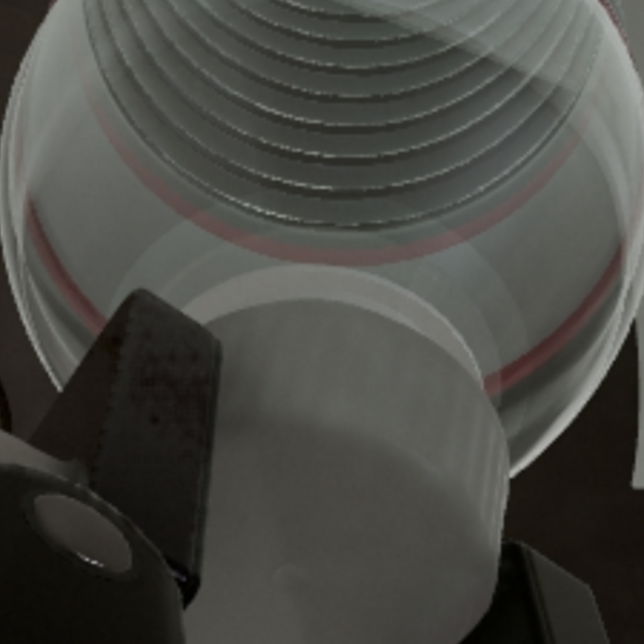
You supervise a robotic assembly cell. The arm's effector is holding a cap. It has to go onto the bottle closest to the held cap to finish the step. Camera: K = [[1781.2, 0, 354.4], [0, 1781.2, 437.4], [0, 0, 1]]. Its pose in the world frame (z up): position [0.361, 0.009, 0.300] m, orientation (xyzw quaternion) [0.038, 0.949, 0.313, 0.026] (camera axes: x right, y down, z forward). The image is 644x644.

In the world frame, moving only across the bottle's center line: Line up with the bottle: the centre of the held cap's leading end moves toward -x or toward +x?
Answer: +x

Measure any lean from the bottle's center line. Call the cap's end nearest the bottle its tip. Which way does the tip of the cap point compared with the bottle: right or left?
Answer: Right

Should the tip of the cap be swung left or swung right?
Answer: It should be swung left.

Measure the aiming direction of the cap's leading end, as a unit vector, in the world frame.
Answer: [-0.10, 0.02, -1.00]

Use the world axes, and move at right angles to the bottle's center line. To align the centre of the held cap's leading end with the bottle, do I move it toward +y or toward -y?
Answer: +y

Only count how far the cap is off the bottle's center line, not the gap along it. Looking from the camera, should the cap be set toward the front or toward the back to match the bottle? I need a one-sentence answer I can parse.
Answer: It should be set toward the back.

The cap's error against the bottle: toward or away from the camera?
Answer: Toward

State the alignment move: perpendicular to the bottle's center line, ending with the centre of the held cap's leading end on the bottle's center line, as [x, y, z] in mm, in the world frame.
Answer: [2.1, 8.2, 0.0]

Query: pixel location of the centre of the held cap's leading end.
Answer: x=318, y=464

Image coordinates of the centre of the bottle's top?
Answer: x=312, y=422

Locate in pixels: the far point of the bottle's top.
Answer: x=302, y=555

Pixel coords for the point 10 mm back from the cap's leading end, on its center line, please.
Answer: x=297, y=552

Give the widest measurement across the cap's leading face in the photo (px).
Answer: 382 px

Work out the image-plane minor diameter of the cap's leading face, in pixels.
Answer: 302 px

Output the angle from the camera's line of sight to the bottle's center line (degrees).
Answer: 36.2 deg

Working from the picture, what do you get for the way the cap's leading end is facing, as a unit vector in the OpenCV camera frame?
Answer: [0.12, -0.58, 0.80]

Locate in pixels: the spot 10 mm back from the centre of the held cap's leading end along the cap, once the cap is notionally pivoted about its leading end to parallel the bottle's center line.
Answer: x=312, y=554

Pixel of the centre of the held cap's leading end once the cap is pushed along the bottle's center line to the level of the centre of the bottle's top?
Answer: x=327, y=337

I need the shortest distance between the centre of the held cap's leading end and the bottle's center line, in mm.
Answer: 8 mm
